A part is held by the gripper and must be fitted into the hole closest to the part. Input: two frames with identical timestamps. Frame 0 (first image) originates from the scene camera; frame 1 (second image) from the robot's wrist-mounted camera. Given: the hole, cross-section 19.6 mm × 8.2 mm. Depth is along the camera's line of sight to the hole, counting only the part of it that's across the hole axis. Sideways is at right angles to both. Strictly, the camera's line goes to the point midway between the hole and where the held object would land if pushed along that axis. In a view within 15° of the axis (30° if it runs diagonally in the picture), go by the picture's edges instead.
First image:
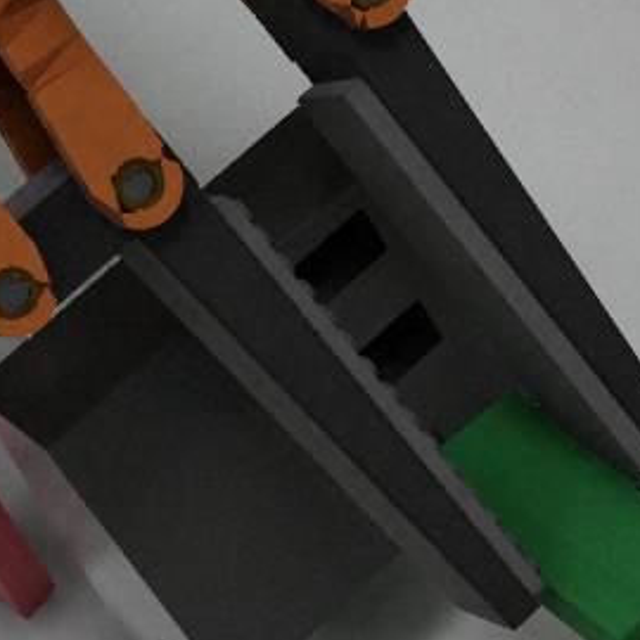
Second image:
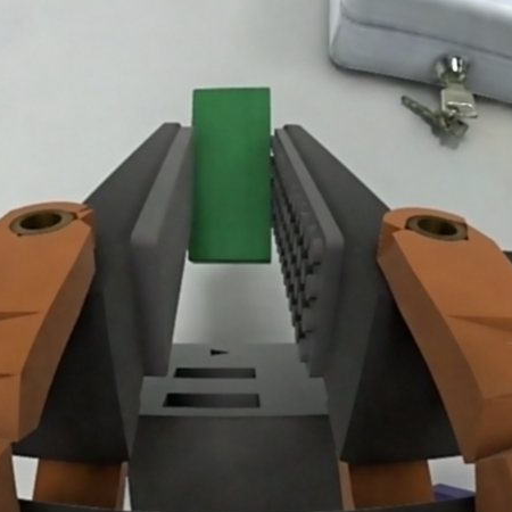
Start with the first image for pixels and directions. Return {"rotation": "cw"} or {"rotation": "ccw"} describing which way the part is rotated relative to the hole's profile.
{"rotation": "cw"}
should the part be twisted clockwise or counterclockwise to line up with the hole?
counterclockwise
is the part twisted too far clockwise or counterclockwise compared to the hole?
clockwise
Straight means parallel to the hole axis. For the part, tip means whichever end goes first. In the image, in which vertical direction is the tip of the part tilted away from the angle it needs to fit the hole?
Up
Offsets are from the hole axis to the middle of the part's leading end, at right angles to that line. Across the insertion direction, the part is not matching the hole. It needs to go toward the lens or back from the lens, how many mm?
Back from the lens, 1.4 mm.
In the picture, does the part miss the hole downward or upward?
It misses downward in the picture.
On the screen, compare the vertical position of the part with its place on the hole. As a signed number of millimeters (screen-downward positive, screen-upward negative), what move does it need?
-3.5 mm
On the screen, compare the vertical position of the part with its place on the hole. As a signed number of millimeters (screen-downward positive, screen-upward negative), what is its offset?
+3.5 mm
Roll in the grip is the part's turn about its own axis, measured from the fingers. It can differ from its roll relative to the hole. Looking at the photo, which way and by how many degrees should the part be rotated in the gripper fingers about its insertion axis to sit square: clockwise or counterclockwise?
counterclockwise, 6°
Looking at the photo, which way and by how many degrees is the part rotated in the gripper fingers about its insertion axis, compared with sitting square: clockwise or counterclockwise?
clockwise, 6°
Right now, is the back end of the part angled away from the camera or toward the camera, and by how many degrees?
Away from the camera, 10 degrees
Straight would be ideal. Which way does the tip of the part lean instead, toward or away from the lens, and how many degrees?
Toward the lens, 10°
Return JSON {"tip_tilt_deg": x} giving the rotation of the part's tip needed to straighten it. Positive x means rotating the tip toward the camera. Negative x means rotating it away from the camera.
{"tip_tilt_deg": -10}
